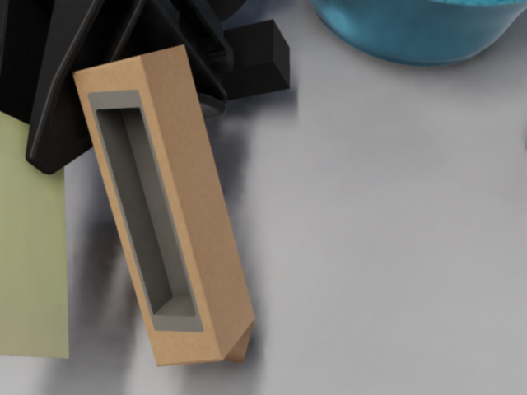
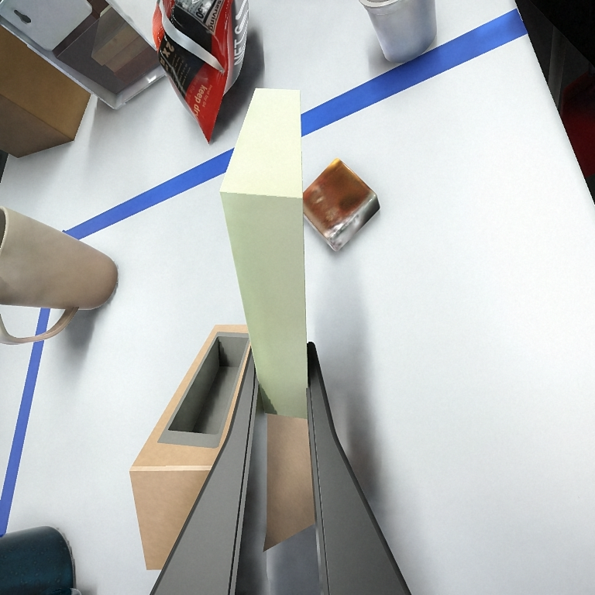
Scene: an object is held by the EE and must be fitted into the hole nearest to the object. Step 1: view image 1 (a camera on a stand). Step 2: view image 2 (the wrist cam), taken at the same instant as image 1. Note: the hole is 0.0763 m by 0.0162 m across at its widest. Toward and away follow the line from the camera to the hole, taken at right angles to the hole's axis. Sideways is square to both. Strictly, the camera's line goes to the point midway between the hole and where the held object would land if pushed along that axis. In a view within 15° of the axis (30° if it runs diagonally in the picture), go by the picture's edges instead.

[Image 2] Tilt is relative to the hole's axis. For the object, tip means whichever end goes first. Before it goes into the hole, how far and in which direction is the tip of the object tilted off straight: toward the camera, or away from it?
26° away from the camera
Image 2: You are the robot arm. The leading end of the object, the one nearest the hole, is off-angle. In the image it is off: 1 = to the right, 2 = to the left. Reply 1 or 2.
1
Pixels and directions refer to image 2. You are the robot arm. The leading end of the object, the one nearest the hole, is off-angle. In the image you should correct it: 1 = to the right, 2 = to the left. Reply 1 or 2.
2
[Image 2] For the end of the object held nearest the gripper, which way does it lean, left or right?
left
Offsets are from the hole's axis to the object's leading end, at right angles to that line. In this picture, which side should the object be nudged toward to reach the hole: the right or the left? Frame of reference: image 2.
It should be nudged toward the left.
